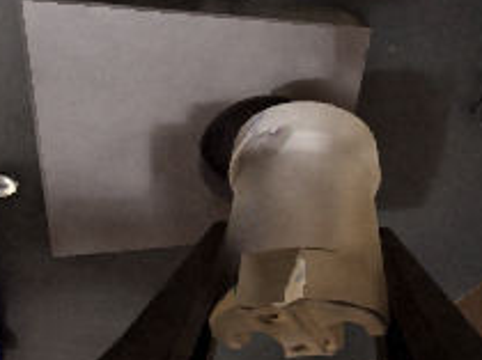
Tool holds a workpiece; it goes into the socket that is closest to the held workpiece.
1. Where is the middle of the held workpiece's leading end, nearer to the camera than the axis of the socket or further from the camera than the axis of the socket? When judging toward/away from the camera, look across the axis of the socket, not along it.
nearer
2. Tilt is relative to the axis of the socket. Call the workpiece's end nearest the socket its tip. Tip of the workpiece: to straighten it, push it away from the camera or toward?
Away
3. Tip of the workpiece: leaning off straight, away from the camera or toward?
Toward
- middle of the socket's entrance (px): (264, 154)
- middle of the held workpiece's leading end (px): (305, 152)
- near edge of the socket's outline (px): (244, 99)
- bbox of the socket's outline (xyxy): [197, 94, 325, 206]
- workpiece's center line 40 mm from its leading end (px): (301, 307)
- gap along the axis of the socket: 1.3 cm
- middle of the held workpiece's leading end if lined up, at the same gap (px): (270, 178)
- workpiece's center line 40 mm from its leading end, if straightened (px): (356, 268)
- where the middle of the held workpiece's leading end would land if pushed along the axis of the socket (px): (295, 130)
